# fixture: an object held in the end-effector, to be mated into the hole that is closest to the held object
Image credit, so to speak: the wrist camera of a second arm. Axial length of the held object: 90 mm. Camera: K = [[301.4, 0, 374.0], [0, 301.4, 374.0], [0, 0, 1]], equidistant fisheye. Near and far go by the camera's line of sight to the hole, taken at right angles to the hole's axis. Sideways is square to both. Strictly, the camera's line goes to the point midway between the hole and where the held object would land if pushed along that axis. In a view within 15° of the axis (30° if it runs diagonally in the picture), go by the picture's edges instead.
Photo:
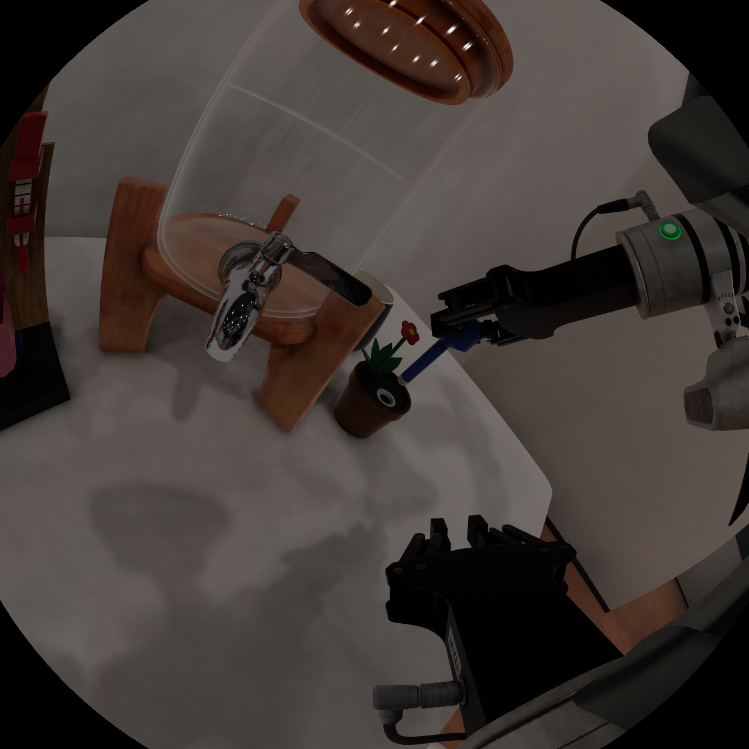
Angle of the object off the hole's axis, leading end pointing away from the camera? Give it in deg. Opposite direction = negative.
4
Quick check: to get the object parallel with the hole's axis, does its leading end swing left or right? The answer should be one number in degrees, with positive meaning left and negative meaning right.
-4
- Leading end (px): (400, 382)
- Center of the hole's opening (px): (386, 397)
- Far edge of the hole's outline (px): (389, 394)
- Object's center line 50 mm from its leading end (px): (438, 348)
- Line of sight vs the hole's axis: 58 deg
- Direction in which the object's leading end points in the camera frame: [-0.59, 0.58, 0.56]
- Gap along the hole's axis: 23.0 mm
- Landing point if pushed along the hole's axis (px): (386, 397)
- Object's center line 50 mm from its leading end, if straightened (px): (436, 344)
